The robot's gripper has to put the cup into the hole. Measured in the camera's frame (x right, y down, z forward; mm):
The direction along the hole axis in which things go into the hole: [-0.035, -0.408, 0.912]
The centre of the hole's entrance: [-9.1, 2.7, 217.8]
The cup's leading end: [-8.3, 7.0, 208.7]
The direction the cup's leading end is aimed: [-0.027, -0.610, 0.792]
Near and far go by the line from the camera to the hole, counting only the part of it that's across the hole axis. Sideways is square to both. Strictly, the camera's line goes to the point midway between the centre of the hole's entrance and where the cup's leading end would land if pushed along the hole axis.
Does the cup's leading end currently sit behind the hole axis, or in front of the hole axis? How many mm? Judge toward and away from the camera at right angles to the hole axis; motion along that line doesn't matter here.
behind, 0.2 mm

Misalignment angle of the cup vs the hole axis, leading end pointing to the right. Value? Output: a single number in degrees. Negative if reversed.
0.1

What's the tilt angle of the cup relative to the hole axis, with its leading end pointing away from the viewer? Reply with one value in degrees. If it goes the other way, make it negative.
-13.5

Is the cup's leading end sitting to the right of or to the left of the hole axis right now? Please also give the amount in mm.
right, 0.5 mm
